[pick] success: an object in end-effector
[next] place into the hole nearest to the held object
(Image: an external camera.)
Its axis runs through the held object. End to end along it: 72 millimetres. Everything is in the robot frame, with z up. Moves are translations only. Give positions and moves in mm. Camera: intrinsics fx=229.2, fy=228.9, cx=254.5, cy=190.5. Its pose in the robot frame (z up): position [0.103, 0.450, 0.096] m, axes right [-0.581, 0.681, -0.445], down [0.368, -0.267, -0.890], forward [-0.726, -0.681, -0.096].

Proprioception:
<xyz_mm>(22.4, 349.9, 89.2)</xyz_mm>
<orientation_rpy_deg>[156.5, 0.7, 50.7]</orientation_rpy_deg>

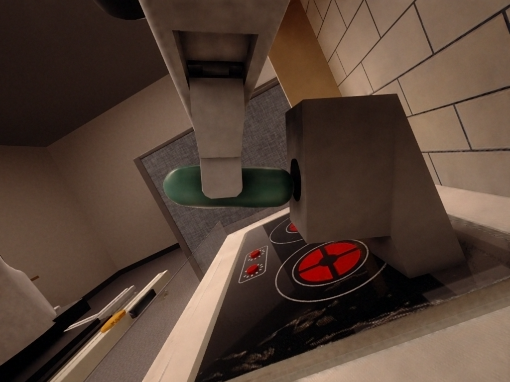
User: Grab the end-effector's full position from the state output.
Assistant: (22.4, 349.9, 89.2)
